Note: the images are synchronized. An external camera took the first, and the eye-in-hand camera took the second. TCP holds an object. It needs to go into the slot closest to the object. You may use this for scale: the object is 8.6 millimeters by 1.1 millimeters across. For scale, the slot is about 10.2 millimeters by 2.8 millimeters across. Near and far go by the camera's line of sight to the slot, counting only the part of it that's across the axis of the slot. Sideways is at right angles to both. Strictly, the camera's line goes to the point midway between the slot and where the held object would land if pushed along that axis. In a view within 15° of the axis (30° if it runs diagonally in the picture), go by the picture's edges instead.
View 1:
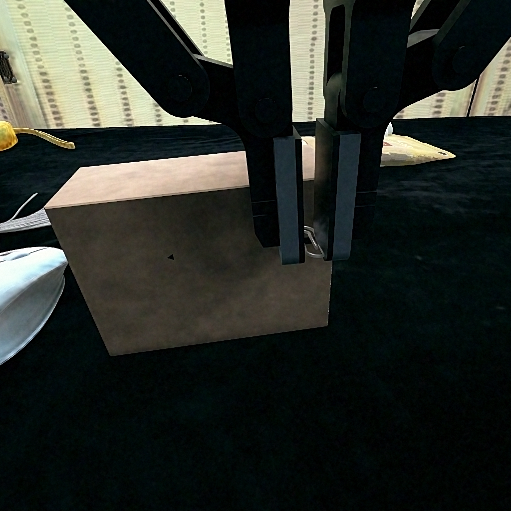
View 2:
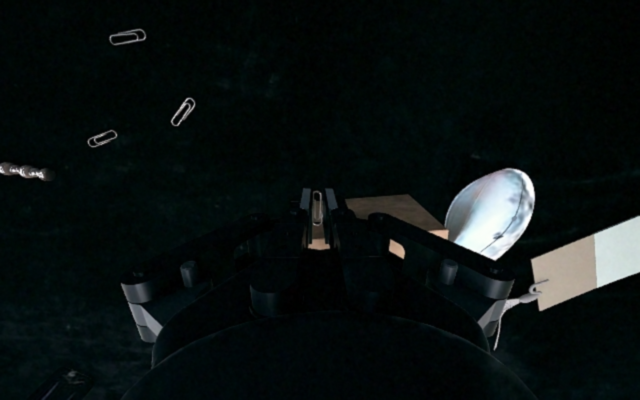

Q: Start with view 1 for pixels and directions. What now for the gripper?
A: Tilt the object's rear end 2° to the right and 13° away from the viewer, pivoting on its leading end. Roll it 10° anticlockwise, as seen from its rear end. Shift the object 3 mm to the left and 7 mm away from the viewer. Then push it straight in.

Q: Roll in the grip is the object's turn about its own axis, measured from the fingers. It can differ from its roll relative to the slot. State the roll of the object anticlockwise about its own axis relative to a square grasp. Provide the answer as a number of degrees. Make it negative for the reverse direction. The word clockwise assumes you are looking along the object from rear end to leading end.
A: -11
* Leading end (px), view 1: (302, 226)
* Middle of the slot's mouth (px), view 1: (300, 241)
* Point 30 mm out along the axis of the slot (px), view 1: (322, 289)
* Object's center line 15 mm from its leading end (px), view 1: (308, 240)
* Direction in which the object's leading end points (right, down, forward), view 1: [0.01, -0.38, 0.92]
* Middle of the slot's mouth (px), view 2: (317, 222)
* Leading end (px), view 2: (316, 225)
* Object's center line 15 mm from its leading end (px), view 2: (317, 208)
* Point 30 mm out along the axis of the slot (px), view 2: (314, 185)
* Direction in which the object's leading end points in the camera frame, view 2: [-0.04, 0.85, 0.52]
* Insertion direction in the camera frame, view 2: [0.08, 0.94, 0.34]
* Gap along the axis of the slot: 1 mm
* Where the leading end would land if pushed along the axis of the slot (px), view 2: (316, 227)
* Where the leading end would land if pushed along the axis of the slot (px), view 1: (301, 224)
